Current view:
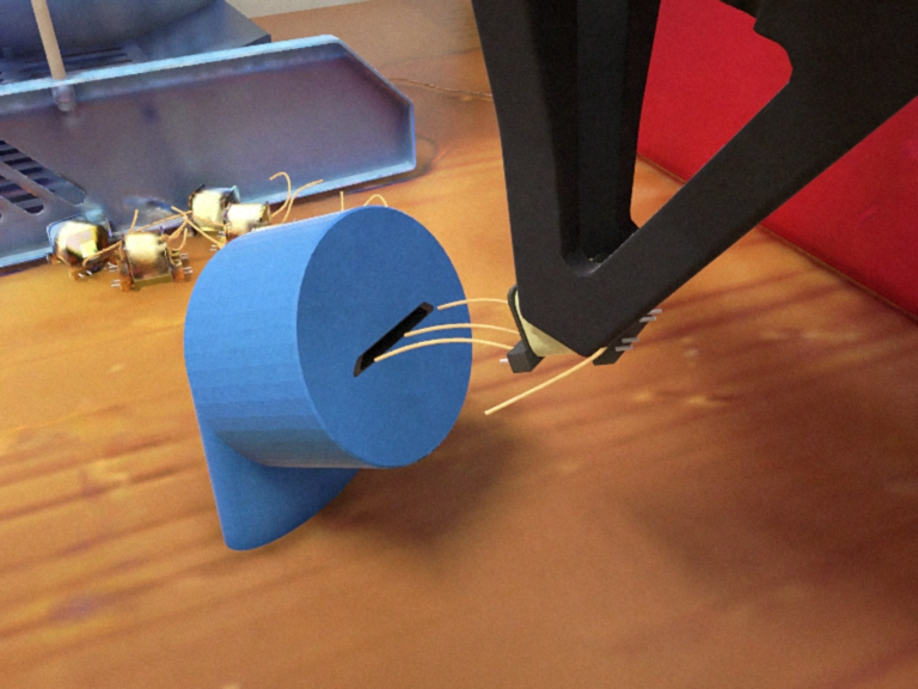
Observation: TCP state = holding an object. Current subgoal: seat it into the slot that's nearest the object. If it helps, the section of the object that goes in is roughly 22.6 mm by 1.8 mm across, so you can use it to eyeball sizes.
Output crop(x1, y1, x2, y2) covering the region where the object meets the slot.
crop(310, 200, 550, 440)
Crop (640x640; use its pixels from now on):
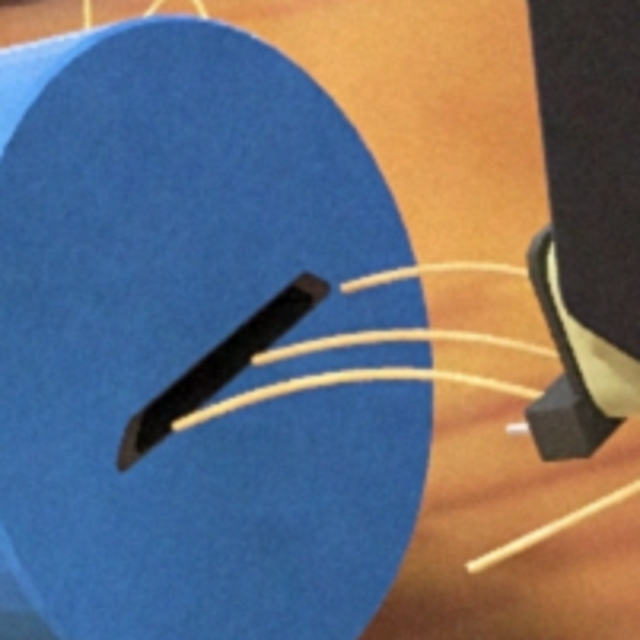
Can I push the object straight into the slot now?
Yes. It's lined up and straight, so push it straight in.
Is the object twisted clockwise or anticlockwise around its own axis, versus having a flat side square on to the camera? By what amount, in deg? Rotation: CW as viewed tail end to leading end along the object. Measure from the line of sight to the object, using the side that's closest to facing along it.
22° anticlockwise
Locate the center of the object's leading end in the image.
[262, 353]
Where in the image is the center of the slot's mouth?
[225, 362]
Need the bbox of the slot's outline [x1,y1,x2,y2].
[134, 286, 312, 446]
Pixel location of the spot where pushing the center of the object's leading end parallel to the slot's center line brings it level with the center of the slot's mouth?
[225, 357]
